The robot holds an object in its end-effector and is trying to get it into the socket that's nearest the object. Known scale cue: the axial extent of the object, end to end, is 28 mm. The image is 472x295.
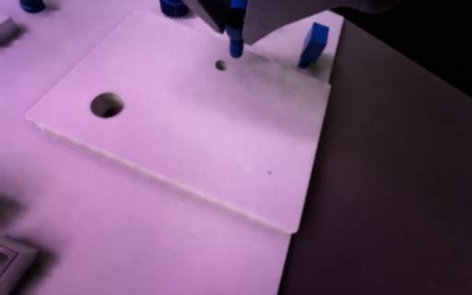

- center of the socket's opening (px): (222, 65)
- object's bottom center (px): (236, 52)
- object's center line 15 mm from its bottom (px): (237, 35)
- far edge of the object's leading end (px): (236, 46)
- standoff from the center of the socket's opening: 11.1 mm
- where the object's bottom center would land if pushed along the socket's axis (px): (233, 66)
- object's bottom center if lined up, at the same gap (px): (223, 51)
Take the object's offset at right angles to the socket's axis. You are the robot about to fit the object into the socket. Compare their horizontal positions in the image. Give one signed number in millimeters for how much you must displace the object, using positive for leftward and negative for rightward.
+7.8 mm
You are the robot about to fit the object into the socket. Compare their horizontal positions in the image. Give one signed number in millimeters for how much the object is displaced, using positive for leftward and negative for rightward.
-7.8 mm
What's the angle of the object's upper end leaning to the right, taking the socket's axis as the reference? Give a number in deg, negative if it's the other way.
-5
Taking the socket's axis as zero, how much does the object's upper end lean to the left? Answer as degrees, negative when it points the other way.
+5
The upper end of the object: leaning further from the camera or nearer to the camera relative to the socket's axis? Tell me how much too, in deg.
nearer, 16°
